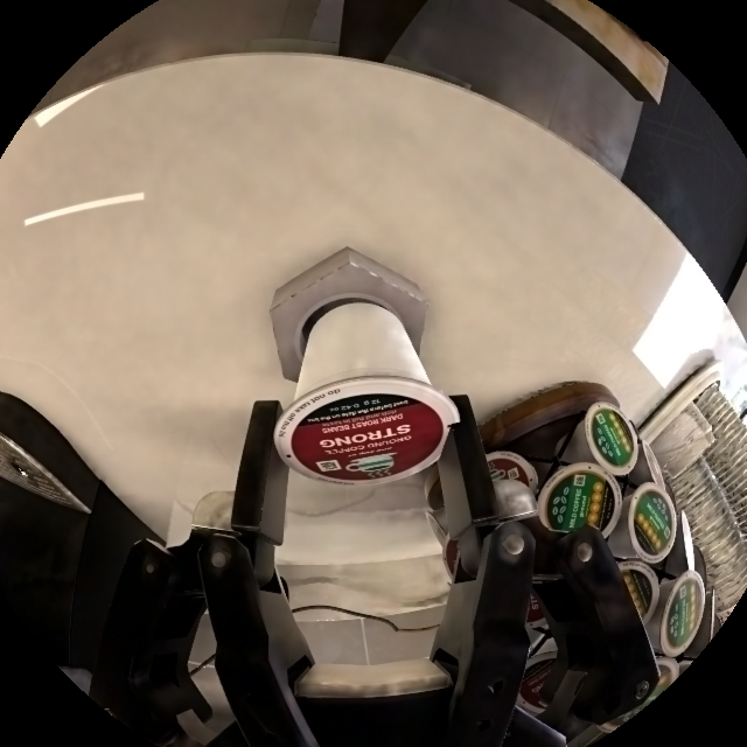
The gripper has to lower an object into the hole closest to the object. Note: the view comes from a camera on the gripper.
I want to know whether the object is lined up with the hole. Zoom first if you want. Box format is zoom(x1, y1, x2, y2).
zoom(240, 210, 490, 460)
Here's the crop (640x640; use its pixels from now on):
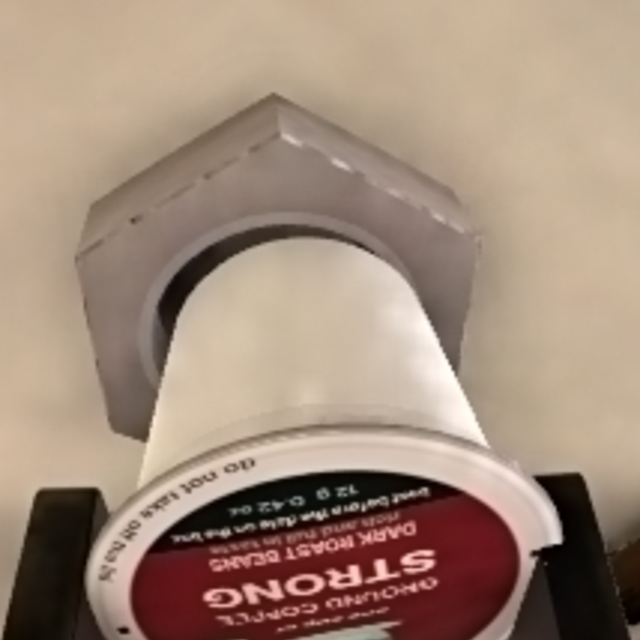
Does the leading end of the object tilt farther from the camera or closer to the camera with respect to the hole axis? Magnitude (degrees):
closer, 0.7°
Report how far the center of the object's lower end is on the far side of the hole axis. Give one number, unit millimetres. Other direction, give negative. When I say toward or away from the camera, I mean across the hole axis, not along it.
-2
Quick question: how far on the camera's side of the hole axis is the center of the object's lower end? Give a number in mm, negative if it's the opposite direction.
2
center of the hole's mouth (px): (281, 341)
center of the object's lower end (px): (298, 341)
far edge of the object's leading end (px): (310, 430)
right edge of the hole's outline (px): (412, 324)
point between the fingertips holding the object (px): (308, 511)
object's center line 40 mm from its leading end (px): (325, 570)
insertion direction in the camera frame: [-0.13, -0.67, 0.73]
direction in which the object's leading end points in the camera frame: [-0.11, -0.68, 0.72]
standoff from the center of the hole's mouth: 3 mm
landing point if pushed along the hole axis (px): (296, 328)
